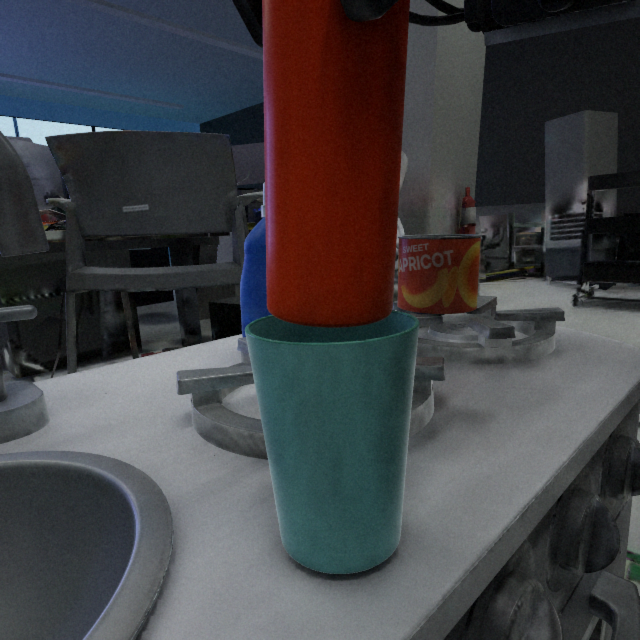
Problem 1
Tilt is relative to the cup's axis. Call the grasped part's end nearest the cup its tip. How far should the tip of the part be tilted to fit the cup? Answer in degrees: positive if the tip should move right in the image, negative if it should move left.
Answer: +3°
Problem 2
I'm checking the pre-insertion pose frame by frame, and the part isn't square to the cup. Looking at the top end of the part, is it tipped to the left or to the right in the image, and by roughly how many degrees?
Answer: To the right, about 3°
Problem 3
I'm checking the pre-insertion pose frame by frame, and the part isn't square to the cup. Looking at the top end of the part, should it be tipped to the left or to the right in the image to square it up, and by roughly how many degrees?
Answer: To the left, about 3°
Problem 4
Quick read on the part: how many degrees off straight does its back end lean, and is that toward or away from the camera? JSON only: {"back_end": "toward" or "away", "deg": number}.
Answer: {"back_end": "toward", "deg": 6}
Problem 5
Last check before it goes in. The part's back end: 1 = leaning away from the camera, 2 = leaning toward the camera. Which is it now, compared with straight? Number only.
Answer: 2
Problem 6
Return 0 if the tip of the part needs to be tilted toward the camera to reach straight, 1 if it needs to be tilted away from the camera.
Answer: 0
